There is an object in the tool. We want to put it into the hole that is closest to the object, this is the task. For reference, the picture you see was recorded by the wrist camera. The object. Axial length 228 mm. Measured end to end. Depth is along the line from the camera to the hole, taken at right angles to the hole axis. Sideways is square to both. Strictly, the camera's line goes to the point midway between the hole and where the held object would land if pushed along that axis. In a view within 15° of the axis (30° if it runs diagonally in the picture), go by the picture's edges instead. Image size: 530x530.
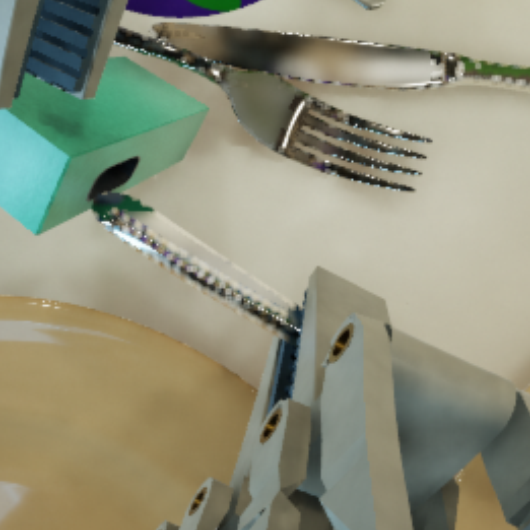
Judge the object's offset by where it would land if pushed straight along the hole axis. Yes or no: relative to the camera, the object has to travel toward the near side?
No
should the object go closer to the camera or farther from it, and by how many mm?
farther from the camera, 3 mm
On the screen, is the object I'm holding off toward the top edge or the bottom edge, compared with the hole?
bottom
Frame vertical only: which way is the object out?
Toward the bottom
